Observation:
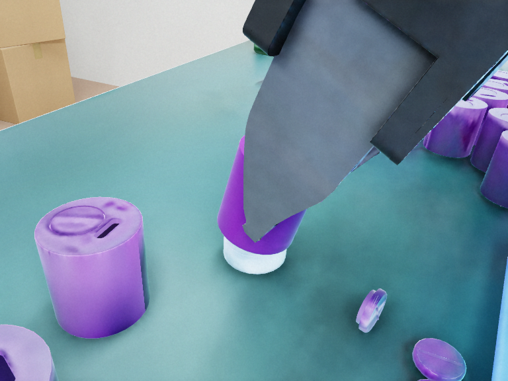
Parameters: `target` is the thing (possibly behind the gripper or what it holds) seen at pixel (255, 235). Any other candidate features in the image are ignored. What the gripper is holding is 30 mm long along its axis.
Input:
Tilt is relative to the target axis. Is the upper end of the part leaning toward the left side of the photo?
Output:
No
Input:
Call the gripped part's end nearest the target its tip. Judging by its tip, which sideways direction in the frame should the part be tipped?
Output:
Right
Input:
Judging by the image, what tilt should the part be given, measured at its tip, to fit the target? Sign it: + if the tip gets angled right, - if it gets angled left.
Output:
13°
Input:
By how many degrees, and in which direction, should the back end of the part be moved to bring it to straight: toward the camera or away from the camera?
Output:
4°, away from the camera
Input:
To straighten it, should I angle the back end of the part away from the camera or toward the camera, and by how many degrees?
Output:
Away from the camera, 4 degrees
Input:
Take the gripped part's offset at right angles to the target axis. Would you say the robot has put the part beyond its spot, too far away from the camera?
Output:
No
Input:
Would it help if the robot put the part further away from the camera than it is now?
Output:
Yes
